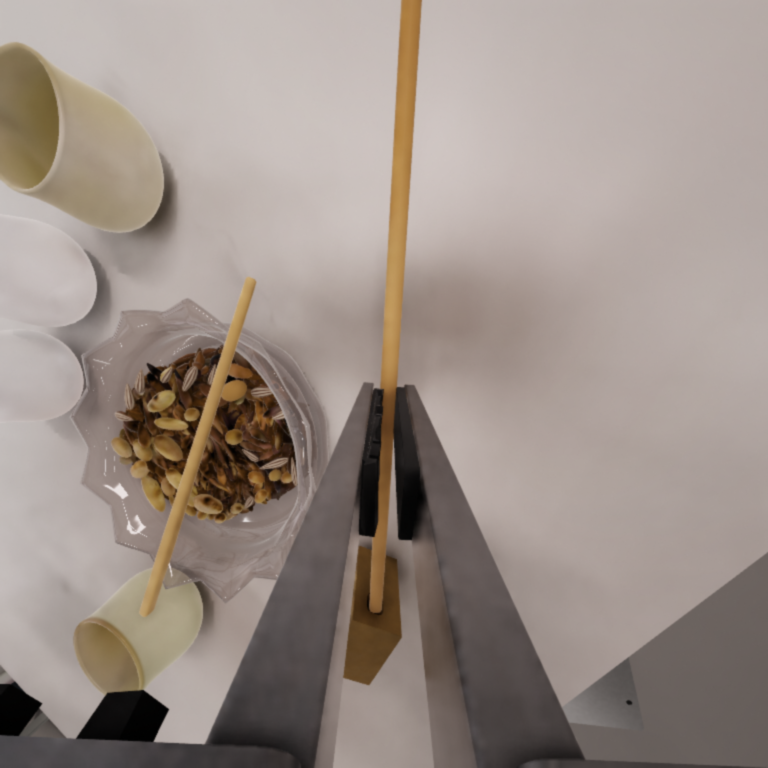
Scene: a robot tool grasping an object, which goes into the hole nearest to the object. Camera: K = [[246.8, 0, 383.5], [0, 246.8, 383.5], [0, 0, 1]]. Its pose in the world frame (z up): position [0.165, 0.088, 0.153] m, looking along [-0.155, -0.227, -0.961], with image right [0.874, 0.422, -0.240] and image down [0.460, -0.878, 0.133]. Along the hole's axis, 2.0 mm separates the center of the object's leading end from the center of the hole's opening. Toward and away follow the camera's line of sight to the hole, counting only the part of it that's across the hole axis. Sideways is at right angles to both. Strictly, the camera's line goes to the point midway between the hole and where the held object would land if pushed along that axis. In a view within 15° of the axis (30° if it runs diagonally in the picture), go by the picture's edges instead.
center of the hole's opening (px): (375, 603)
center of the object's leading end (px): (375, 606)
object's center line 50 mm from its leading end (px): (379, 540)
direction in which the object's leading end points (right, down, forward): [-0.05, 0.94, 0.34]
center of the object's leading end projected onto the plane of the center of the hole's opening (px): (374, 608)
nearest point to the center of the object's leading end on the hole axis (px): (376, 601)

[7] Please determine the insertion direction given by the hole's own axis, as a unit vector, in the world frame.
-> [0.00, -1.00, 0.00]

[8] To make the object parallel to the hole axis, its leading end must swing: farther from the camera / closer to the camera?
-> closer

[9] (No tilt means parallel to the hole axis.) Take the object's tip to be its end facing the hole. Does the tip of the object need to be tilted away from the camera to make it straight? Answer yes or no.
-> no

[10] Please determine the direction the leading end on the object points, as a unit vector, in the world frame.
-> [0.34, -0.92, -0.19]

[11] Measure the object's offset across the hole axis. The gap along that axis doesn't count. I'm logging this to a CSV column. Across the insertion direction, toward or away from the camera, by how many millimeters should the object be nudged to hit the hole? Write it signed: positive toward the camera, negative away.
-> -2.7

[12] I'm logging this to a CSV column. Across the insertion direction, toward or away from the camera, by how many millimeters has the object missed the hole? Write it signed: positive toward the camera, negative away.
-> 2.7

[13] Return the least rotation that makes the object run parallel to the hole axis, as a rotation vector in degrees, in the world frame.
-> [-11, 0, -20]
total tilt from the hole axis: 23°
